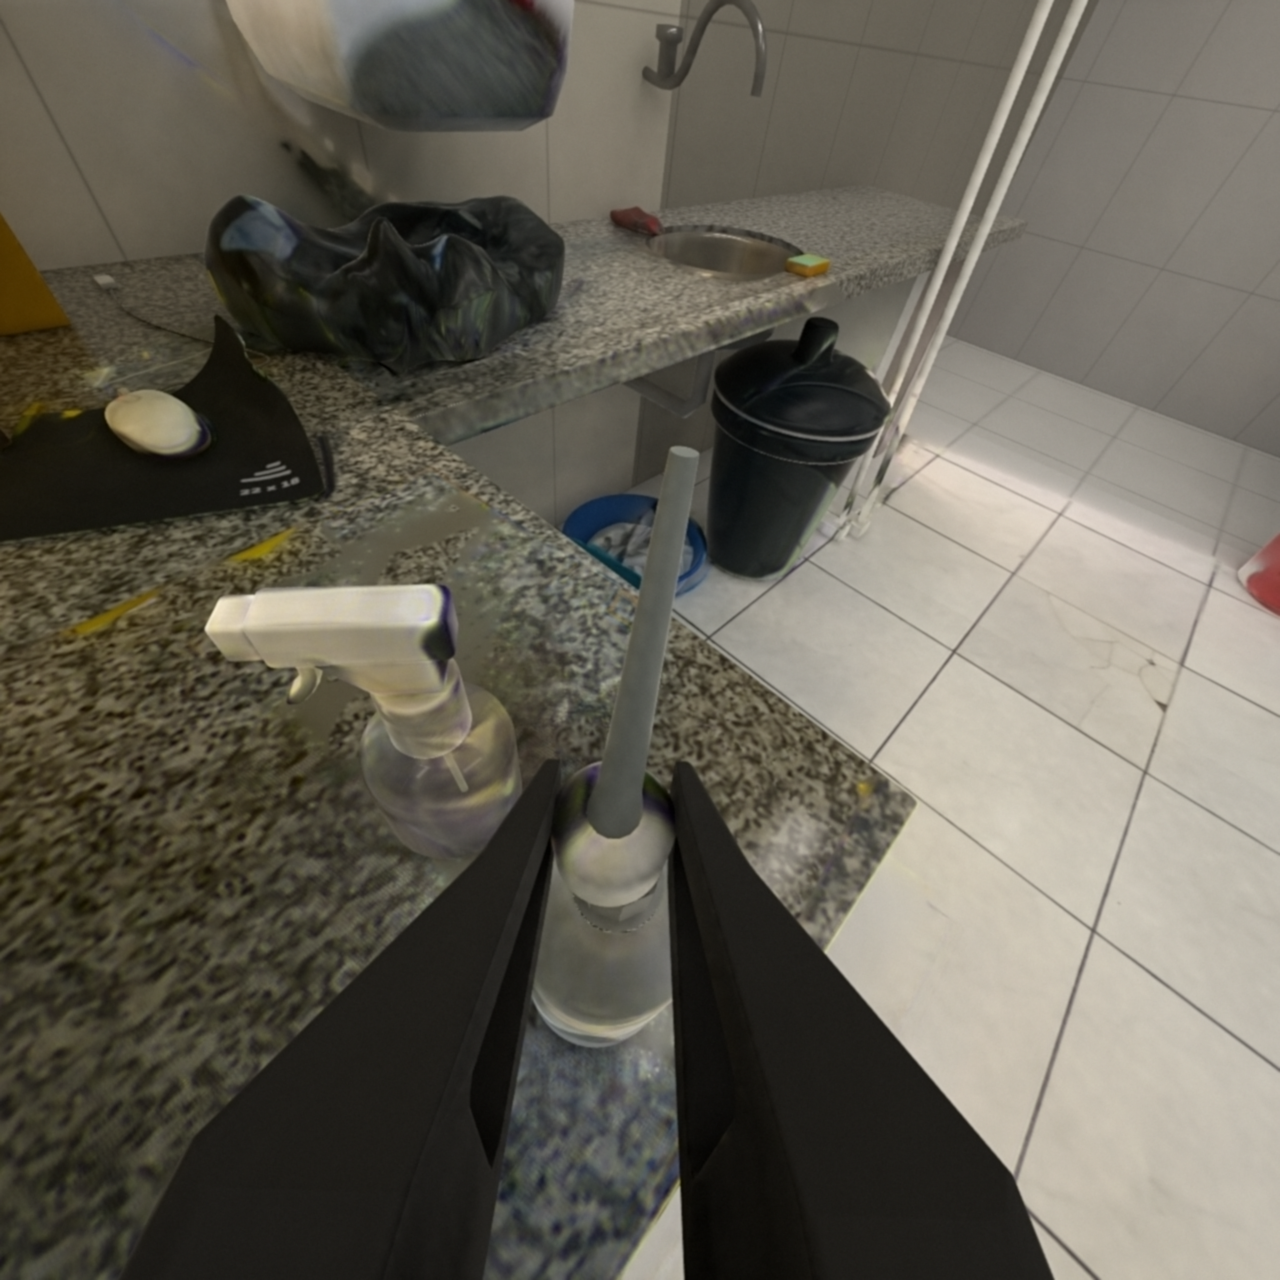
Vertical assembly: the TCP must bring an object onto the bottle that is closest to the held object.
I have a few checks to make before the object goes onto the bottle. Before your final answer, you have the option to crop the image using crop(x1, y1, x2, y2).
crop(400, 650, 780, 1030)
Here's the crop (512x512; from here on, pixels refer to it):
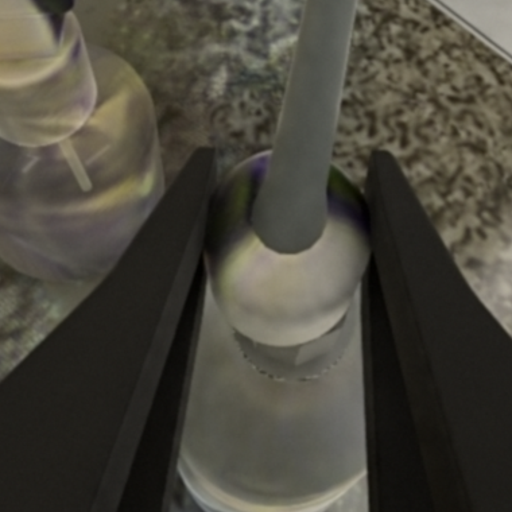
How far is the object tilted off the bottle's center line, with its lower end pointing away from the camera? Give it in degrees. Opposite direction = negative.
4.1
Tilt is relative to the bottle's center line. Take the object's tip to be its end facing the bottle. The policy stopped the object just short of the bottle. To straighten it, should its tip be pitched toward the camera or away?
Its tip should be pitched toward the camera.
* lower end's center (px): (284, 263)
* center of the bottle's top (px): (300, 283)
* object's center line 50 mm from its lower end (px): (299, 135)
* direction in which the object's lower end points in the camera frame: [-0.08, 0.59, 0.80]
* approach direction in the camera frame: [-0.10, 0.64, 0.76]
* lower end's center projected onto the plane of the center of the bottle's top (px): (280, 282)
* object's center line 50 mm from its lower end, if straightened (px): (311, 109)
